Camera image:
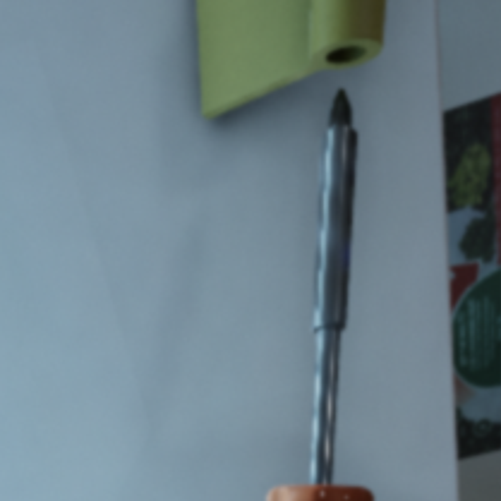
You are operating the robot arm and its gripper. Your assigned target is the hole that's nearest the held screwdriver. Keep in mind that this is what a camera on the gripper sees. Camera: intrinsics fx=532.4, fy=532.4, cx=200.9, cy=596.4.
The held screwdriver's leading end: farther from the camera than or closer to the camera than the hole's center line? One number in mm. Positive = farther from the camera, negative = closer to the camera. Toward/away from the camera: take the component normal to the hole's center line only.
0

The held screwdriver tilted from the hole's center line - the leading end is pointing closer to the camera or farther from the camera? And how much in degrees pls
farther, 19°

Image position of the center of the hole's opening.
[345, 55]

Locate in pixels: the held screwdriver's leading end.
[341, 89]

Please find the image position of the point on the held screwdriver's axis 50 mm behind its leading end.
[330, 295]

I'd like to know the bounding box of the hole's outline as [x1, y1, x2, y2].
[325, 46, 366, 63]

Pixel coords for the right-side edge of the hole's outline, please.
[366, 51]

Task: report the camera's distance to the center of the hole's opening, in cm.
19.7 cm

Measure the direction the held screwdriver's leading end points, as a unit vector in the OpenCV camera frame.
[0.02, -0.99, -0.16]

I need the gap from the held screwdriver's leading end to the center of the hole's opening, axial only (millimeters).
6 mm

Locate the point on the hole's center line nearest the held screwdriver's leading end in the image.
[344, 88]

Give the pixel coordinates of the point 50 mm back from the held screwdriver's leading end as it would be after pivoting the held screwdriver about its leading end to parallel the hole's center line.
[331, 306]

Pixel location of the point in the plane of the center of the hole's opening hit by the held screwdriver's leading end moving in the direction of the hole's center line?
[343, 56]
